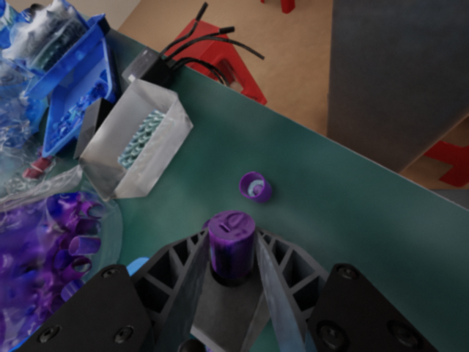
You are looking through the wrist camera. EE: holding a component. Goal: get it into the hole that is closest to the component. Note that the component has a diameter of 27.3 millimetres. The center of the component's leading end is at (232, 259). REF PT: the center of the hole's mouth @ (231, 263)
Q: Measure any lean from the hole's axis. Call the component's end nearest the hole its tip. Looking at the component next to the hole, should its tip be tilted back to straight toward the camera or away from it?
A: Its tip should be tilted back away from the camera.
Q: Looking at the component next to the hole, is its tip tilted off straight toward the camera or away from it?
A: Its tip is tilted off toward the camera.
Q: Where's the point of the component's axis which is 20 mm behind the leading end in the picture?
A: (232, 236)
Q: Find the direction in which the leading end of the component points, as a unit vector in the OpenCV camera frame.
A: [0.01, 0.91, 0.41]
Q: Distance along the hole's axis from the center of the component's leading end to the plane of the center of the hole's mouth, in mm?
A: 4.0 mm
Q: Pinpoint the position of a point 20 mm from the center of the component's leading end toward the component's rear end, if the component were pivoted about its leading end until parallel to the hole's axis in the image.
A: (232, 241)
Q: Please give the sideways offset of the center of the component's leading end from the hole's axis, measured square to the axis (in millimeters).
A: 0.8
